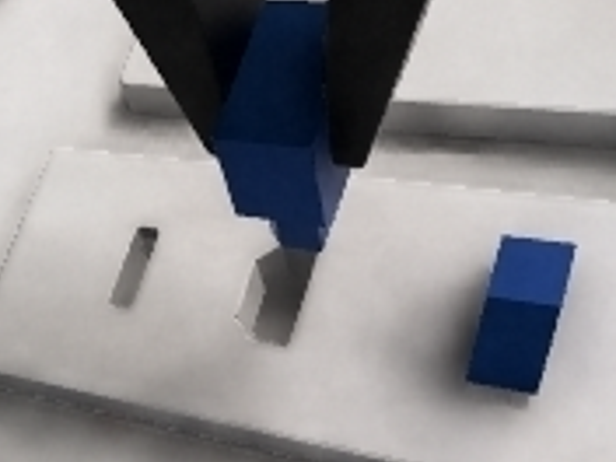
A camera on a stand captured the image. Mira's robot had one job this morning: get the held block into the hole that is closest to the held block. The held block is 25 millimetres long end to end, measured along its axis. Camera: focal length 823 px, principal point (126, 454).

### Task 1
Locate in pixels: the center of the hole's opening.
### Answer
(274, 292)
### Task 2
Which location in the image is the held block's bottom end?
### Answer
(311, 200)
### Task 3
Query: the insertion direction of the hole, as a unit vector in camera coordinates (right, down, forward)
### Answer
[0.30, 0.33, 0.89]
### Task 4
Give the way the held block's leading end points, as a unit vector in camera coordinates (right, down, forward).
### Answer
[0.32, 0.33, 0.89]
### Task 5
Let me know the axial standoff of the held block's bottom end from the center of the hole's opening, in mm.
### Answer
19 mm
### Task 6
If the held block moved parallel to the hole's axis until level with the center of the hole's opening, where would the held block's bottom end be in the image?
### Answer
(323, 270)
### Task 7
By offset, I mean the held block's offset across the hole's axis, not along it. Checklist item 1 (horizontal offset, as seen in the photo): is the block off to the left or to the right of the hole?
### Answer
Right
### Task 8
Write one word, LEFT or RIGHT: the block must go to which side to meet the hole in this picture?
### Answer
LEFT
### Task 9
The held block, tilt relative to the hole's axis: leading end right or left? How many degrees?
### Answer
Right, 1°
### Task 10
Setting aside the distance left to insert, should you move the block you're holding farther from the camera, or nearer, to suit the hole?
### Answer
Nearer
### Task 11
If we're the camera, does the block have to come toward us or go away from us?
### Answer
toward us
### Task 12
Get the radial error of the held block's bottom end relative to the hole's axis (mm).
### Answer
9 mm
